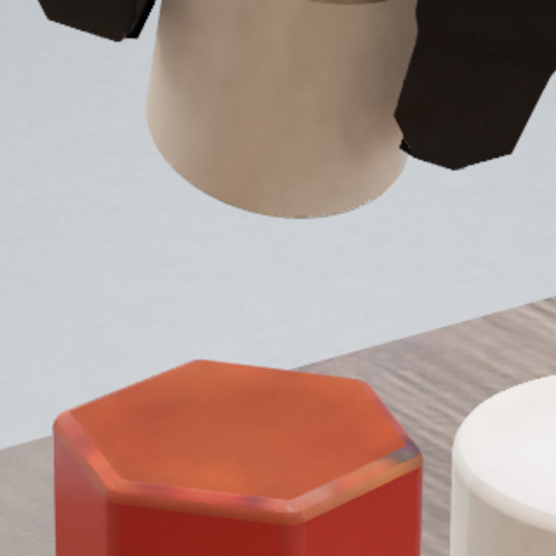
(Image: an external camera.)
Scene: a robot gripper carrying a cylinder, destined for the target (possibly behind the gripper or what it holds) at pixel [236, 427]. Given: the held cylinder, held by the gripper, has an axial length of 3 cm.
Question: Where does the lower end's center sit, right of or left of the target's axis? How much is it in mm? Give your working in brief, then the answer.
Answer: Lower end at [277, 127], target at [236, 427]
Gap along the axis ≈ 36.3 mm
Pushed straight on, it lands at [275, 432]
Its miss has a component of 39.0 px right
Scale that way ≈ 8.88 px/mm
Offset = 39.0 / 8.88 = 4.4 mm
=> 4.4 mm right
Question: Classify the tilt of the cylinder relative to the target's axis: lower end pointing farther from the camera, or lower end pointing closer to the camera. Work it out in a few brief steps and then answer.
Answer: If it were straight, the cylinder would be seen about 71° from end-on
It's seen about 48° from end-on
Its tail end leans 71 - 48 = 23° closer to the camera, so its lower end points farther from the camera
=> farther
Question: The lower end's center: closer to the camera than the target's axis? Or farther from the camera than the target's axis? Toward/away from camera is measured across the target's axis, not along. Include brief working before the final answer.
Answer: Lower end at [277, 127], target at [236, 427]
Gap along the axis ≈ 36.3 mm
Pushed straight on, it lands at [275, 432]
Its miss has a component of 4.9 px closer to the camera
Scale that way ≈ 3.74 px/mm
Offset = 4.9 / 3.74 = 1.3 mm
=> closer
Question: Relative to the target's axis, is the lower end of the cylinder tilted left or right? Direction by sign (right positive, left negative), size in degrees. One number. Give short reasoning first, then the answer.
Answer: Lower end at [277, 127]
10 mm back along its center line: [292, 57]
If it were straight, that would be at [278, 38]
The difference has a component of 14.2 px right
At about 9.45 px/mm, that's 14.2 / 9.45 = 1.5 mm
Its tail end leans asin(1.5 / 10) = 9° that way, so its lower end points left
=> -9
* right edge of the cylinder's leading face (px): [409, 143]
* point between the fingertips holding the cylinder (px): [287, 45]
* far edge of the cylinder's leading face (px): [285, 40]
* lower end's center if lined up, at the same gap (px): [236, 122]
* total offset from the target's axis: 4.6 mm
